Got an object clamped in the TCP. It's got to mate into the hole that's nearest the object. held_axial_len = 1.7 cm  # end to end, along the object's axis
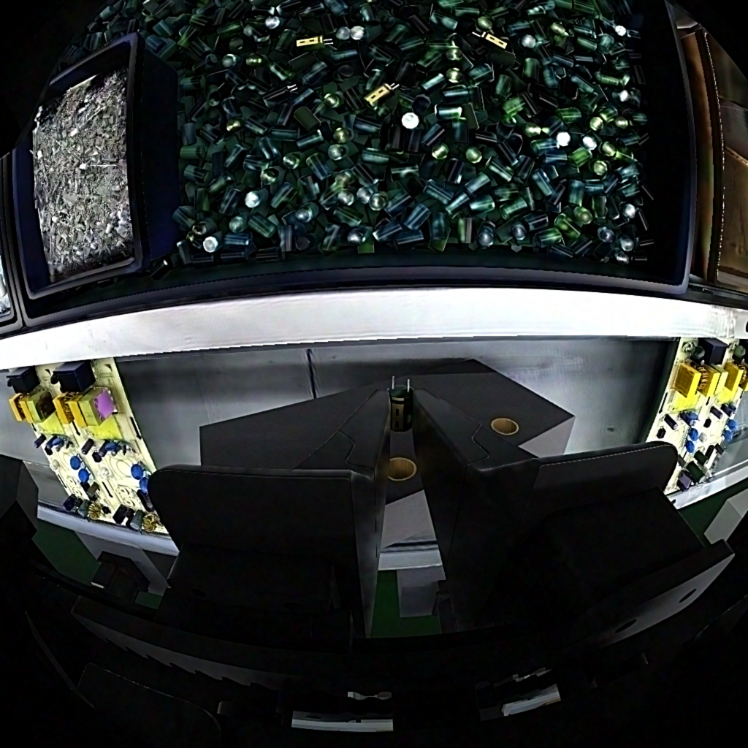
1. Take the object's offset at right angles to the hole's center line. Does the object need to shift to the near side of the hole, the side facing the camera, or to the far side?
far
